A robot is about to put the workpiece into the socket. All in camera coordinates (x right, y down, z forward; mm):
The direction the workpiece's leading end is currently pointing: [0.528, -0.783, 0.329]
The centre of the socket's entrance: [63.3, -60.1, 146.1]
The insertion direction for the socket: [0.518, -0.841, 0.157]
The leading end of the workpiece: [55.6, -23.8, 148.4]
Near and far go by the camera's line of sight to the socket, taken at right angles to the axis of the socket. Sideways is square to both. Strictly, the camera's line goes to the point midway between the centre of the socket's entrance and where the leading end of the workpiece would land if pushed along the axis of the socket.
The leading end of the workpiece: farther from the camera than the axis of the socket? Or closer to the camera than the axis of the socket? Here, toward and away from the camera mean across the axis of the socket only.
farther

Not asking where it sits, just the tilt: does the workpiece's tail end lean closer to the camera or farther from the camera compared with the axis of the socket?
closer

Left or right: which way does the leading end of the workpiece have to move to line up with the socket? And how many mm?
left, 10.6 mm
